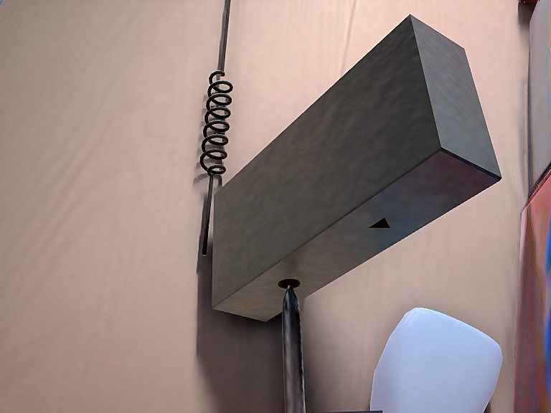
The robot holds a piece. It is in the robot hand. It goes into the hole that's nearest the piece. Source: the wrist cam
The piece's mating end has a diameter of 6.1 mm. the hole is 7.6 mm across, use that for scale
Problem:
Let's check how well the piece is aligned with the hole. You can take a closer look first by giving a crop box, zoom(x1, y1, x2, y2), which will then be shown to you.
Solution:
zoom(220, 270, 340, 390)
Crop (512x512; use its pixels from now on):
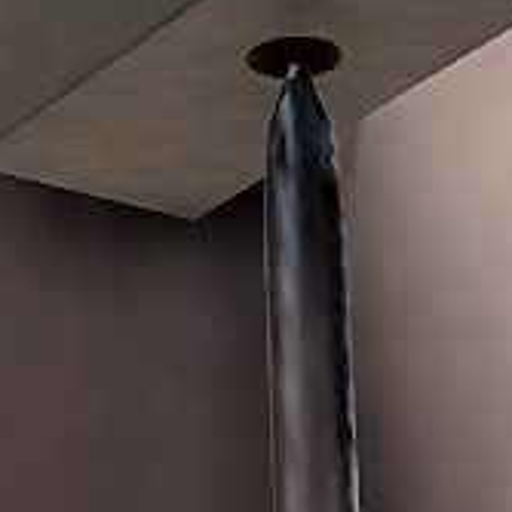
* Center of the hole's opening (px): (294, 57)
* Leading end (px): (297, 65)
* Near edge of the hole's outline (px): (292, 35)
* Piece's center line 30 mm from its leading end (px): (313, 427)
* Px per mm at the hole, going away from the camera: 5.7
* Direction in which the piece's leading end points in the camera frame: [-0.02, -0.75, 0.66]
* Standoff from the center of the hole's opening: 2.3 mm
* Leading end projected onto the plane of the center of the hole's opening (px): (296, 38)
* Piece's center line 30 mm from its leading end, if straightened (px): (319, 450)

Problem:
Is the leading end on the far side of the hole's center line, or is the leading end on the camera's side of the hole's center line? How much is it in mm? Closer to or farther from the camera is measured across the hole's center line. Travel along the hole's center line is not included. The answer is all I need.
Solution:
Camera's side, 3.3 mm

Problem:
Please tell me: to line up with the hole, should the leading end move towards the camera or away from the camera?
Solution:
Away

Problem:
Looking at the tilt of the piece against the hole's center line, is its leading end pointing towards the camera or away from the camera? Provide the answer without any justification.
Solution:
Away

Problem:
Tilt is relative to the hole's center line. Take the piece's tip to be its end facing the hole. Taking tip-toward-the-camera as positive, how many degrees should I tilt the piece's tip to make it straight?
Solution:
8 degrees
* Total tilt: 8 degrees
